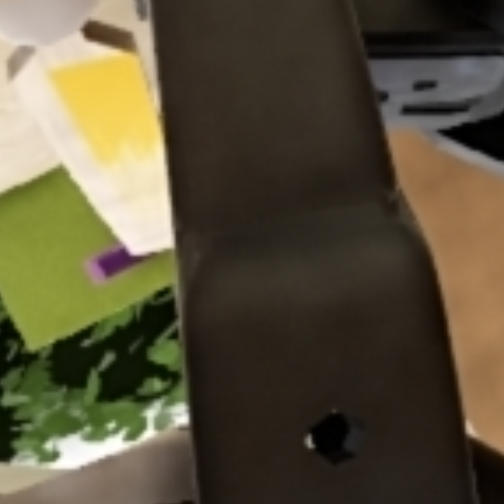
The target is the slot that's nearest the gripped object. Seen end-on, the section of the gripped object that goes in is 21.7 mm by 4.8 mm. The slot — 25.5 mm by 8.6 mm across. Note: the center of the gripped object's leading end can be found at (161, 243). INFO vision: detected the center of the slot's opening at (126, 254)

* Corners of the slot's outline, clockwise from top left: (88, 261), (152, 227), (164, 248), (99, 281)
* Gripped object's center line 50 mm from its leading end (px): (146, 213)
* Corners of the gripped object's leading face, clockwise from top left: (131, 243), (189, 230), (192, 242), (133, 256)
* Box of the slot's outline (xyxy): [88, 227, 164, 281]
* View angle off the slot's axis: 4 degrees
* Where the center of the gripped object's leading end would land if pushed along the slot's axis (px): (161, 243)
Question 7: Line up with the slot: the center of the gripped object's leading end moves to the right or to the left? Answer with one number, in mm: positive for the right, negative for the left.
-12.5
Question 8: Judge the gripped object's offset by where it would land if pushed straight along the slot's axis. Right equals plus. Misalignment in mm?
12.5 mm
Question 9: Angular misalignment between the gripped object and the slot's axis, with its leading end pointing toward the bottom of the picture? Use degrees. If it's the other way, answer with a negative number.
10
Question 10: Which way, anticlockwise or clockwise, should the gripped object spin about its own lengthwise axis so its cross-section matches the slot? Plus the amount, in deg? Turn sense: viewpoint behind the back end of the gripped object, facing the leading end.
Anticlockwise, 16 degrees
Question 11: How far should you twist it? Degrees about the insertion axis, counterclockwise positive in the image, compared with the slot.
+16
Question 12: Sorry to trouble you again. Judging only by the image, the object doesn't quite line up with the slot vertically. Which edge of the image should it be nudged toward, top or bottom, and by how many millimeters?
Bottom, 3.7 mm
